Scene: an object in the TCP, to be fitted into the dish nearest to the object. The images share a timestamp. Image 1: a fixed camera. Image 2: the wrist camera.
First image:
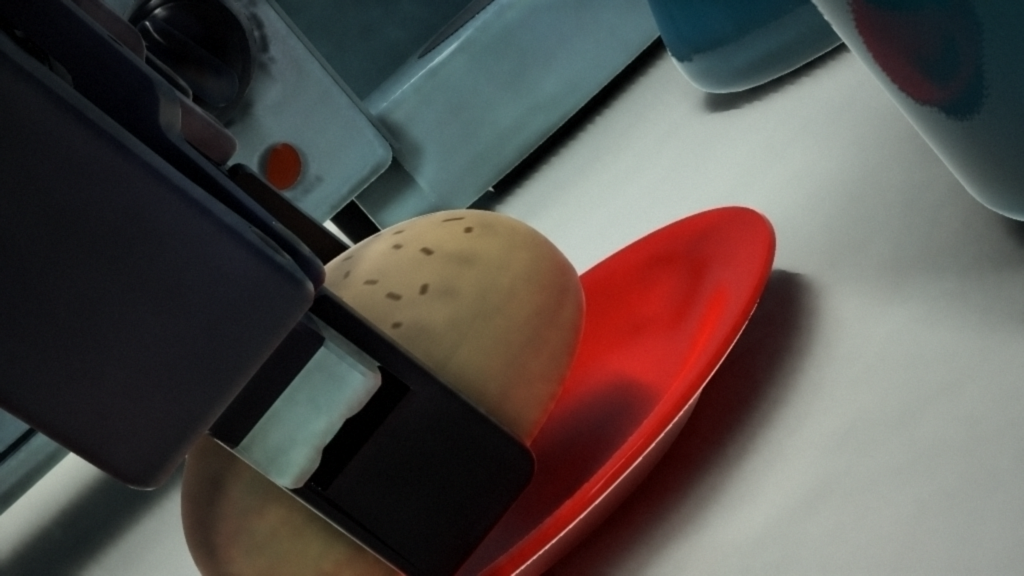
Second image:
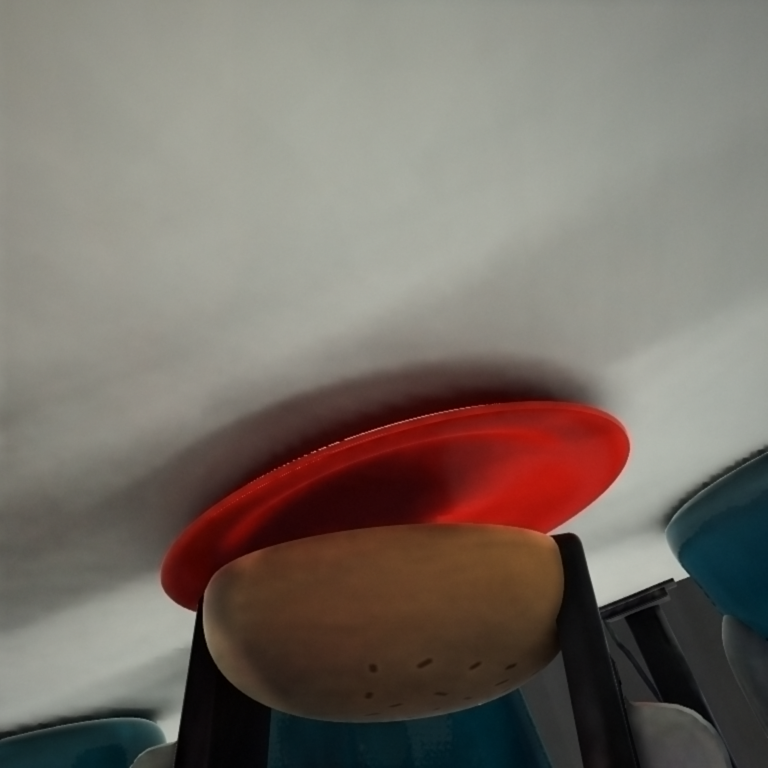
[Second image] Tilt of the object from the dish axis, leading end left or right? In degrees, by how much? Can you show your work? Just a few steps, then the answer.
Leading end at [390, 573]
20 mm back along its center line: [399, 687]
If it were straight, that would be at [422, 682]
The difference has a component of 23.3 px left
At about 5.67 px/mm, that's 23.3 / 5.67 = 4.1 mm
Its rear end leans asin(4.1 / 20) = 12° that way, so its leading end points right
Final answer: 12° right
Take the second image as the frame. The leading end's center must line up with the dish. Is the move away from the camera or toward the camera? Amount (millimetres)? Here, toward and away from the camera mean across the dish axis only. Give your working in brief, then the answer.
The second image: leading end at [390, 573], dish at [400, 535]
The first image: leading end at [412, 438], dish at [496, 439]
Let g be the gap along the axis, d the offset away from the second image's camera, and s the offset to the right in the second image
s ≈ -4.3 mm
In the second image it looks 6.1 mm out along the axis: 0.96 g + 0.29 d = 6.1
In the first image it looks -9.0 mm across the axis (right is positive): 0.96 d + 0.28 s = -9.0
Solving: g = 8.8 mm, d = -8.1 mm
Final answer: 8.1 mm away
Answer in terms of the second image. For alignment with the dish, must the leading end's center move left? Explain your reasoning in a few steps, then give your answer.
Leading end at [390, 573], dish at [400, 535]
Gap along the axis ≈ 8.9 mm
Pushed straight in, it lands at [377, 530]
Its miss has a component of 20.6 px left
Scale that way ≈ 4.83 px/mm
Offset = 20.6 / 4.83 = 4.3 mm
Final answer: no
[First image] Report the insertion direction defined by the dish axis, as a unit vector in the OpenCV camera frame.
[0.64, 0.74, 0.19]
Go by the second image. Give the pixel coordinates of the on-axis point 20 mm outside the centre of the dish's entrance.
[430, 631]
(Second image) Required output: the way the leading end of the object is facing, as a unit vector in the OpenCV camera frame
[-0.08, -0.85, 0.52]
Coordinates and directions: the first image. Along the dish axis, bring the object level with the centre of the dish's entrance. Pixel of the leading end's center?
[452, 483]
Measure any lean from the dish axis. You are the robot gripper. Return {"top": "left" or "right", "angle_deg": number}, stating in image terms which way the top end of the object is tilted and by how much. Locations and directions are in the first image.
{"top": "left", "angle_deg": 4}
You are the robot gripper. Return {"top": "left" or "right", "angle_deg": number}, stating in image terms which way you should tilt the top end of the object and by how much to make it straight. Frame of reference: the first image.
{"top": "right", "angle_deg": 4}
